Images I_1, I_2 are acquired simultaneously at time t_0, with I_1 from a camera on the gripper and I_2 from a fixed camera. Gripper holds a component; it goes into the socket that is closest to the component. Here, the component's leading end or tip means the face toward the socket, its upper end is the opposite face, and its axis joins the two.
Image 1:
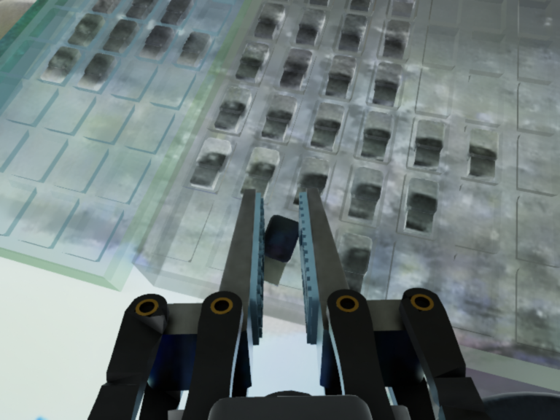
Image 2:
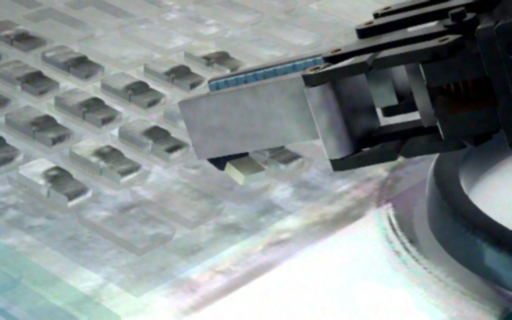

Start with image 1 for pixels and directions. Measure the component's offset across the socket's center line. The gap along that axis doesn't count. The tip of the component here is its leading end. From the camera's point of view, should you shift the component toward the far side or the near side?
The far side
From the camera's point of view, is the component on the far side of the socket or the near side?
The near side
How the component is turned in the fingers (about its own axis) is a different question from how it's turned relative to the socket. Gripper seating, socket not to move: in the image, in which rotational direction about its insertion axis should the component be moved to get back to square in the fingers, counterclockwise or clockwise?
Counterclockwise
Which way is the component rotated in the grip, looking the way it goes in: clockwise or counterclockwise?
clockwise
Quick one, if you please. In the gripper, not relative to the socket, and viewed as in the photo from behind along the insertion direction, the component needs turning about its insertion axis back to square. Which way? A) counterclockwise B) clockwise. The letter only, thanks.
A
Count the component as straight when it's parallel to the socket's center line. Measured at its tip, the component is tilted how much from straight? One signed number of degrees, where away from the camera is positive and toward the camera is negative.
+13°
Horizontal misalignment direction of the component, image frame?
left
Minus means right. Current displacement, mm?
7.2 mm
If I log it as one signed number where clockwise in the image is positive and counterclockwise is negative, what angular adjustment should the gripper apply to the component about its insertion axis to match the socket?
-6°
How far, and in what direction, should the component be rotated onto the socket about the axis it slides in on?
6 degrees counterclockwise
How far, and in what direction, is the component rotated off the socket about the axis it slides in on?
6 degrees clockwise
